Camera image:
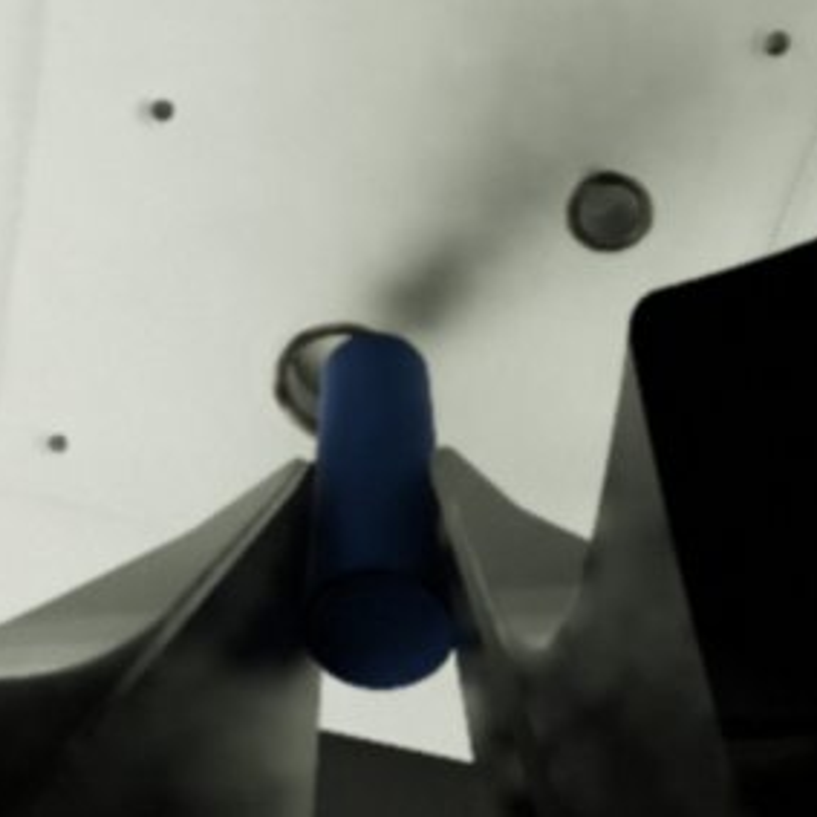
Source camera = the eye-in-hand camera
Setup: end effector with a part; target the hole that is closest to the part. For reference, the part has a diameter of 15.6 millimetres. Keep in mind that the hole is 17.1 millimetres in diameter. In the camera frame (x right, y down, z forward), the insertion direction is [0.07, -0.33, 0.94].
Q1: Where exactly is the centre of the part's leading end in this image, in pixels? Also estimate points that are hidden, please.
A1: (375, 378)
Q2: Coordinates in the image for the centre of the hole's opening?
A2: (341, 383)
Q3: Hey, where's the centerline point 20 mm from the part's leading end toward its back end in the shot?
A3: (376, 460)
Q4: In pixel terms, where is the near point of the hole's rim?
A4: (343, 335)
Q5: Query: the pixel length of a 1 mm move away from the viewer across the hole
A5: 5.5
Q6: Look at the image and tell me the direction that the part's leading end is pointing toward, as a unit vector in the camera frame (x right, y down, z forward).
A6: [0.06, -0.34, 0.94]
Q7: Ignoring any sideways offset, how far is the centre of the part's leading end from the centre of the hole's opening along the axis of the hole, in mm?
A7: 11.5 mm
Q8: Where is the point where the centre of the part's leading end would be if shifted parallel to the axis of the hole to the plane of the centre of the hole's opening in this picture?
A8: (375, 340)
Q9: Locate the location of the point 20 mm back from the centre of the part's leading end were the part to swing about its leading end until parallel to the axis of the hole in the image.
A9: (374, 458)
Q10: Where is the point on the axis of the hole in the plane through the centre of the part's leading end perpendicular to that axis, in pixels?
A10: (338, 423)
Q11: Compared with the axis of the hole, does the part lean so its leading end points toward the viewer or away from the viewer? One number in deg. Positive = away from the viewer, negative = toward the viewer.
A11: 0
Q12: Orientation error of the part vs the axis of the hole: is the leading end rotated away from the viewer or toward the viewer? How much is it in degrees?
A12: 0°
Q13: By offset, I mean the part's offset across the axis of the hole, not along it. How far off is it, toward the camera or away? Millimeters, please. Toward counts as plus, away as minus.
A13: +8.0 mm
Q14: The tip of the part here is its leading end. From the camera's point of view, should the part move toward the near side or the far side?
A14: Toward the far side.
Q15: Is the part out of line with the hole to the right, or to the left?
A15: right
